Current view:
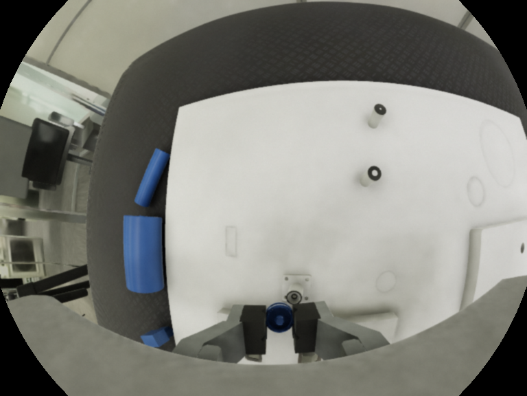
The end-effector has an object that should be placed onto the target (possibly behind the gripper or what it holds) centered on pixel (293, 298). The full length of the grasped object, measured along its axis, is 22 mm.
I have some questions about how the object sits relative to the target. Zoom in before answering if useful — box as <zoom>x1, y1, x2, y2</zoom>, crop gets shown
<zoom>250, 270, 350, 370</zoom>
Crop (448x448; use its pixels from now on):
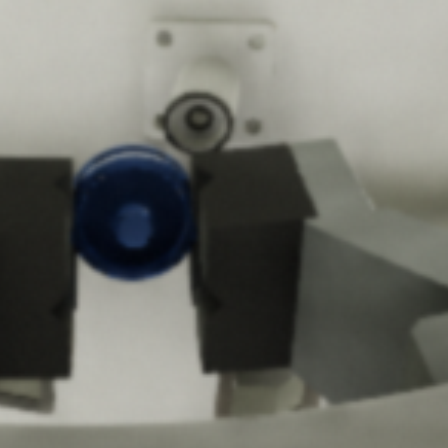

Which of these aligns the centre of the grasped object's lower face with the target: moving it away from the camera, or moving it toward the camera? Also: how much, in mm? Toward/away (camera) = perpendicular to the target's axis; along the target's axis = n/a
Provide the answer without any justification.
Toward, 10 mm

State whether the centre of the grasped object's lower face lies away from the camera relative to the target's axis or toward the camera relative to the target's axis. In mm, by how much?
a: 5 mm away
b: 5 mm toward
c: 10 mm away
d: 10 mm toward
c

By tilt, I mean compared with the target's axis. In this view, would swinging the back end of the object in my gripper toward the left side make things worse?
No

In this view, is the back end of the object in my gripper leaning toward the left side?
No

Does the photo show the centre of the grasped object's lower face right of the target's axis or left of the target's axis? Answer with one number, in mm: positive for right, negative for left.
-4

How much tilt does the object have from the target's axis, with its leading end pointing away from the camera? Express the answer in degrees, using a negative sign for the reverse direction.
23

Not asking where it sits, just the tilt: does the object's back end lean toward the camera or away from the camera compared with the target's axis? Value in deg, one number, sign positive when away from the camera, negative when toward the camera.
-23

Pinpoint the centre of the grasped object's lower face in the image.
(131, 202)

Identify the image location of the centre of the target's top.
(197, 125)

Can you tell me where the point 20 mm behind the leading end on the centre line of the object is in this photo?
(134, 226)

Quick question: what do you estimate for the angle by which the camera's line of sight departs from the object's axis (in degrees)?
7°

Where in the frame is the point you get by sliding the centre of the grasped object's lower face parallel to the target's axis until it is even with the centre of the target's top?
(138, 186)

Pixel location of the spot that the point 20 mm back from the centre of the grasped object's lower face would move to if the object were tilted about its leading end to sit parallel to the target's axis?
(93, 291)

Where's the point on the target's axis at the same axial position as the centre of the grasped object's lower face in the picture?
(193, 140)
